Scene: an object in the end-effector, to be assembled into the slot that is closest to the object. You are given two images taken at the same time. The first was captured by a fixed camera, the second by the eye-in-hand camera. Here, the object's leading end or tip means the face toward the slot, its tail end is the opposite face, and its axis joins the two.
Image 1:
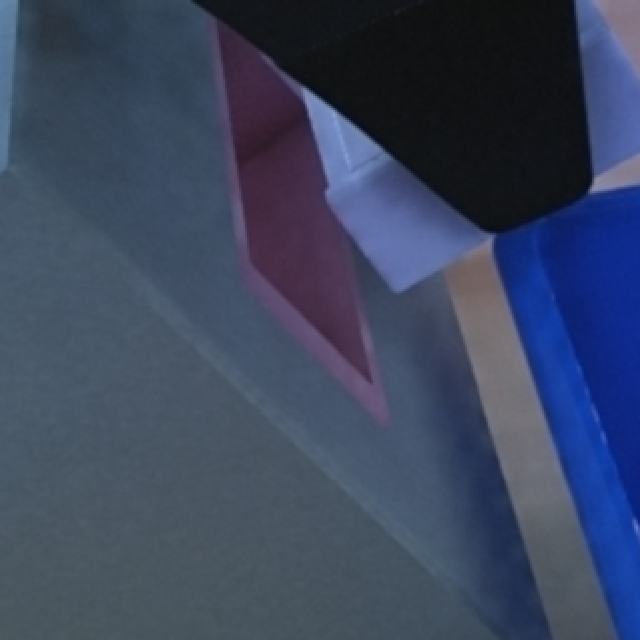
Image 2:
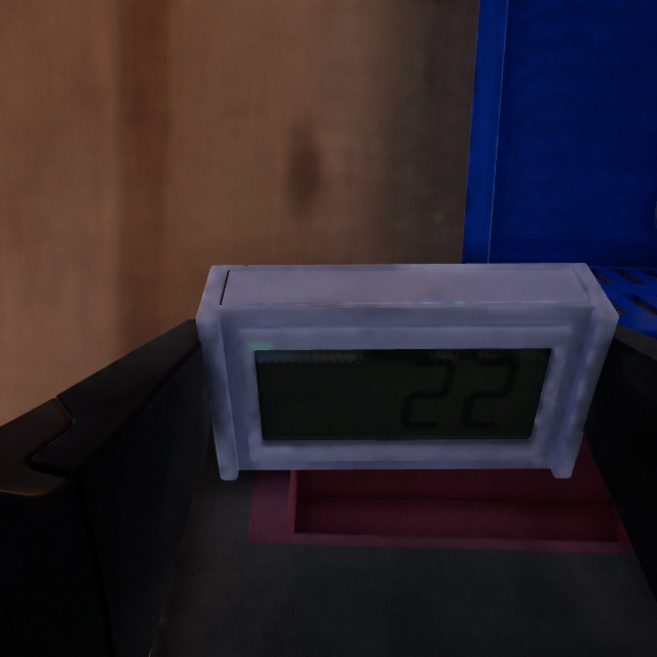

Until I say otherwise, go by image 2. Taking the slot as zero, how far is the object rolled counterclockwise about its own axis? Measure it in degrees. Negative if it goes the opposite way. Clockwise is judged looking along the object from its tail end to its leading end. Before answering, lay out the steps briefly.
Across its leading end, its midline runs from (225, 449) to (558, 447)
Matched to the slot, that would run from (226, 446) to (560, 451)
So it's rolled about 2° counterclockwise
So: 2

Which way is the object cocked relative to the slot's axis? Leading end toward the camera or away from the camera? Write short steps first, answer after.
Leading end at (392, 448)
30 mm back along its center line: (401, 306)
If it were straight, that would be at (406, 320)
The difference has a component of 14.5 px away from the camera
At about 4.49 px/mm, that's 14.5 / 4.49 = 3.2 mm
Its tail end leans asin(3.2 / 30) = 6° that way, so its leading end points toward the camera
So: toward

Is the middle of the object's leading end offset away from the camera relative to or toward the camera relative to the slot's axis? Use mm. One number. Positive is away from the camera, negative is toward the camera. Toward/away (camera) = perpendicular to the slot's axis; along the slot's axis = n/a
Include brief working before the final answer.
Image 2: leading end at (392, 448), slot at (472, 485)
Image 1: leading end at (325, 125), slot at (285, 176)
Let g be the gap along the axis, d the offset away from image 2's camera, and s the offset to the right in image 2
s ≈ -14.7 mm
In image 2 it looks 2.0 mm out along the axis: 0.59 g + 0.8 d + 0.08 s = 2.0
In image 1 it looks 7.4 mm out along the axis: 0.97 g + 0.05 d - 0.23 s = 7.4
Solving: g = 4.1 mm, d = 1.0 mm
So: 1.0

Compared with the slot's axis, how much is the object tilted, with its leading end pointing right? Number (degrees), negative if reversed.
2

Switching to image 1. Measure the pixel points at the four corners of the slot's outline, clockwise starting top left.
(213, 3), (312, 110), (373, 387), (250, 264)

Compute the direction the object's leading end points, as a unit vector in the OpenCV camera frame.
[-0.80, 0.48, 0.35]

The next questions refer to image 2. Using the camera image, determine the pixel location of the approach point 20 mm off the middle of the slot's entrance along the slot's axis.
(492, 410)

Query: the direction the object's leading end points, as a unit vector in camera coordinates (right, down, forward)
[0.01, 0.81, 0.58]

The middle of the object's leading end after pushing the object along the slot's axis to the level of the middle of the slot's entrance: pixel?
(390, 462)

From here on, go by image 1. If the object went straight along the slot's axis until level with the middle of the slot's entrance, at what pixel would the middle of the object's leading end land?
(298, 145)
